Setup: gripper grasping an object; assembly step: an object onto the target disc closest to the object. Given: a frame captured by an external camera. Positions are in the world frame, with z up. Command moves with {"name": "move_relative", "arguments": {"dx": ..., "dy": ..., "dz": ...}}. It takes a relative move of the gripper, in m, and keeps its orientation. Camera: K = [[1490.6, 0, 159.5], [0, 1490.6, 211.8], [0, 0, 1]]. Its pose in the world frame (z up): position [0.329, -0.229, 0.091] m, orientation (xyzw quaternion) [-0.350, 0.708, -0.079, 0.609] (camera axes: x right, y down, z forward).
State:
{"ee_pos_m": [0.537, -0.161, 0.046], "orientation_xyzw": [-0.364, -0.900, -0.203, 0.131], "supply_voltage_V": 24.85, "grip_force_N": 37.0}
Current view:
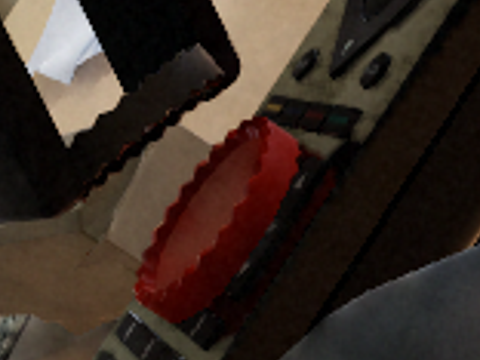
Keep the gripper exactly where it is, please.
{"name": "move_relative", "arguments": {"dx": 0.000, "dy": 0.000, "dz": 0.000}}

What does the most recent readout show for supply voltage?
24.85 V
